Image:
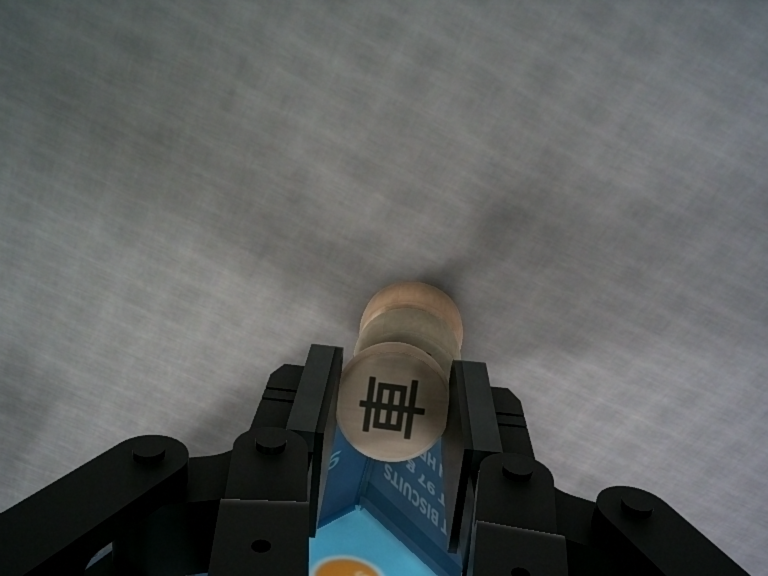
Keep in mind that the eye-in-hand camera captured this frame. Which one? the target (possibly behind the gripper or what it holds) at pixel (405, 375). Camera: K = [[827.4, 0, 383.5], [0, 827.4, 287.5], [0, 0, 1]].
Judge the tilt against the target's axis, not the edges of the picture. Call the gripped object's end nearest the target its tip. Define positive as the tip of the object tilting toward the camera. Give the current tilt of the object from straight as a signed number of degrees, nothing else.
-26
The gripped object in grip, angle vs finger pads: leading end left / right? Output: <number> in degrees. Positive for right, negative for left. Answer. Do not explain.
0
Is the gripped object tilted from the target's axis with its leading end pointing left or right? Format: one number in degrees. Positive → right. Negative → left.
-2
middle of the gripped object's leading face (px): (392, 394)
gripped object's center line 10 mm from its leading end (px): (392, 406)
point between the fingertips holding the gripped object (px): (392, 408)
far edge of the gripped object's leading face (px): (386, 447)
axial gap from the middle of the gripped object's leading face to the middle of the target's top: 8 mm
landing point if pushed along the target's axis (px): (396, 373)
